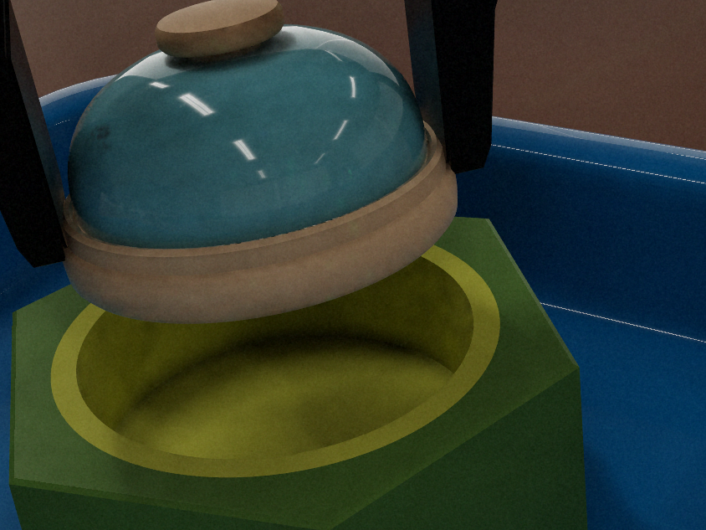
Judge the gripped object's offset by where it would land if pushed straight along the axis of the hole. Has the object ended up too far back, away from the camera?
No
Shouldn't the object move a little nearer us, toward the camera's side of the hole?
No
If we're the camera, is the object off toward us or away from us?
toward us
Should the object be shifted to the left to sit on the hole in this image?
Yes
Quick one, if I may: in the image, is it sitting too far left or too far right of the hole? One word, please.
right
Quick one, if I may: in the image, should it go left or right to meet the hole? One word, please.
left
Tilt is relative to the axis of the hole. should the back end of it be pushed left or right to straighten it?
right
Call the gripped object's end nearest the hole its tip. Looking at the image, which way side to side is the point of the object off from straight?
Right
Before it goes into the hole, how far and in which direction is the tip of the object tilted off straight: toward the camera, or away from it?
6° toward the camera
